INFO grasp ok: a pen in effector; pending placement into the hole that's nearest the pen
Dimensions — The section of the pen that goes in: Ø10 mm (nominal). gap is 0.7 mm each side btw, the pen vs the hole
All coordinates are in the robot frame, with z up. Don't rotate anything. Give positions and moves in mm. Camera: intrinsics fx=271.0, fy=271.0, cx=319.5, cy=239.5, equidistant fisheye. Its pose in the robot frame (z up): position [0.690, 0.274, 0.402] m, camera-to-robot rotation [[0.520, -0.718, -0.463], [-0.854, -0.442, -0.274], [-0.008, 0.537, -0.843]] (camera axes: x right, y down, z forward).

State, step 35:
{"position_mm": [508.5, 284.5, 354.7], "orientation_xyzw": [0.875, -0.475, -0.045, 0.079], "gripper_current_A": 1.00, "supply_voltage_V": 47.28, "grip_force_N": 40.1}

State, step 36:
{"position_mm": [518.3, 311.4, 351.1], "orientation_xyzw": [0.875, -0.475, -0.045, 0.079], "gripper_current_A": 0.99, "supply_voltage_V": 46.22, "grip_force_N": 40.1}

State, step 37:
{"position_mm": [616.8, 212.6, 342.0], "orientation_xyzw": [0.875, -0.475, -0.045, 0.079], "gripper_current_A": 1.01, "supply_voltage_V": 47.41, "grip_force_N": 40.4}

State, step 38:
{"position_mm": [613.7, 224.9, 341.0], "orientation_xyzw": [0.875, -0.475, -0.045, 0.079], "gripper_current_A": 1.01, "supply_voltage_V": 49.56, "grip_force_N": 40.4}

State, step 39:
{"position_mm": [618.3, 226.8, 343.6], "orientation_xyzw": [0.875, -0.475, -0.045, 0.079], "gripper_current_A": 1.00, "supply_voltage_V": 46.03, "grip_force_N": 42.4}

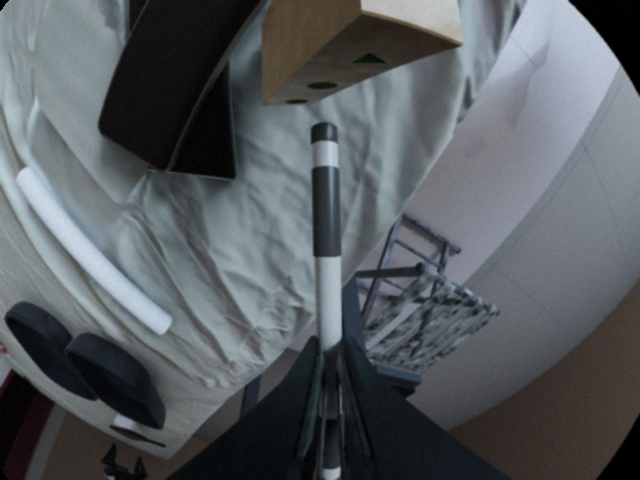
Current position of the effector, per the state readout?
[618.3, 226.8, 343.6]

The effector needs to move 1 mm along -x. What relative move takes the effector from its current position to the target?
[-1.0, 0.0, 0.0]

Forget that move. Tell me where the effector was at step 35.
[508.5, 284.5, 354.7]
